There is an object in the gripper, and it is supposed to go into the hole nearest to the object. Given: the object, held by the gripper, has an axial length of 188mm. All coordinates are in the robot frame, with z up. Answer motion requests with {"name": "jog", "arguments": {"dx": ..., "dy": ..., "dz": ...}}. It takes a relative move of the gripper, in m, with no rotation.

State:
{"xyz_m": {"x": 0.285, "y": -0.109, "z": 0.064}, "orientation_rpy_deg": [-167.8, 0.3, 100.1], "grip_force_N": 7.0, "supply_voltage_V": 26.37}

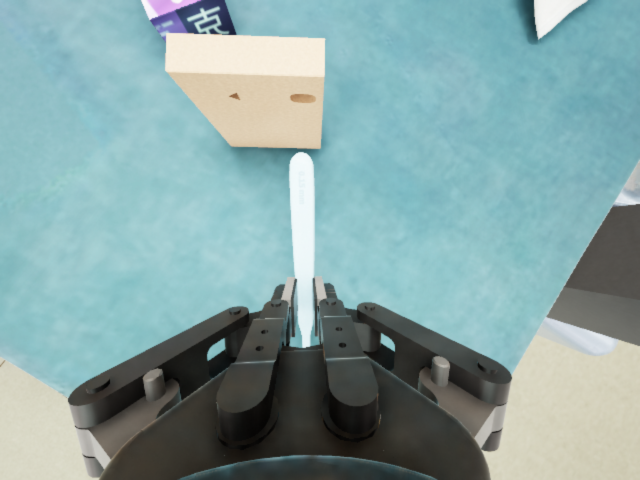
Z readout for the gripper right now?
0.064 m
